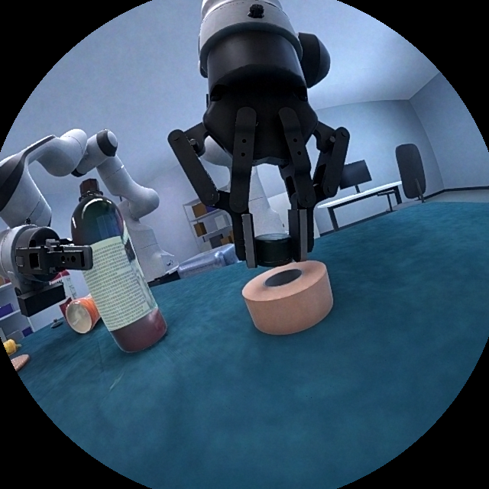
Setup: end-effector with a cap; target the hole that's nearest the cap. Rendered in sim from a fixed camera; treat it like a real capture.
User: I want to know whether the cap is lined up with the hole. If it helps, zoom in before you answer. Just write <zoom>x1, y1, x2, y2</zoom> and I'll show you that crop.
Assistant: <zoom>230, 210, 330, 310</zoom>
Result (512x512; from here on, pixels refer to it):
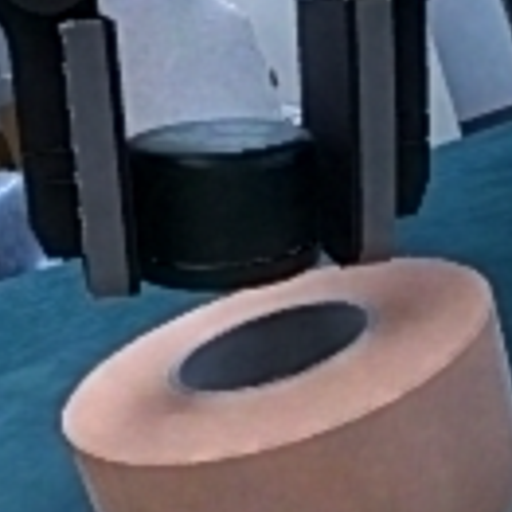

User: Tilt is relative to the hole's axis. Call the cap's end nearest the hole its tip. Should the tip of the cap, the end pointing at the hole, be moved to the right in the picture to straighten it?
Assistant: Yes

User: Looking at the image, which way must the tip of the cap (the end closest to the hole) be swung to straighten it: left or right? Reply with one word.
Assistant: right

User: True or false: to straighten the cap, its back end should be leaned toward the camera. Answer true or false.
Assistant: false

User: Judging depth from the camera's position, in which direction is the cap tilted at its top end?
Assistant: Toward the camera's position

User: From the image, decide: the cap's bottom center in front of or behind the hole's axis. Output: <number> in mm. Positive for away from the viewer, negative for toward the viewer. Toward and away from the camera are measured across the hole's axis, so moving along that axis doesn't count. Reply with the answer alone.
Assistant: -1

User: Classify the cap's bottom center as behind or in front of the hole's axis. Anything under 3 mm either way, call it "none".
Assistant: none
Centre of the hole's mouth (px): (272, 343)
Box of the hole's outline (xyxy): [177, 301, 368, 391]
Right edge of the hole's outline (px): (366, 311)
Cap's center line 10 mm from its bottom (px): (220, 193)
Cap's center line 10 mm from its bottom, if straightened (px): (203, 195)
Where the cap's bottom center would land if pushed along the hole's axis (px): (255, 352)
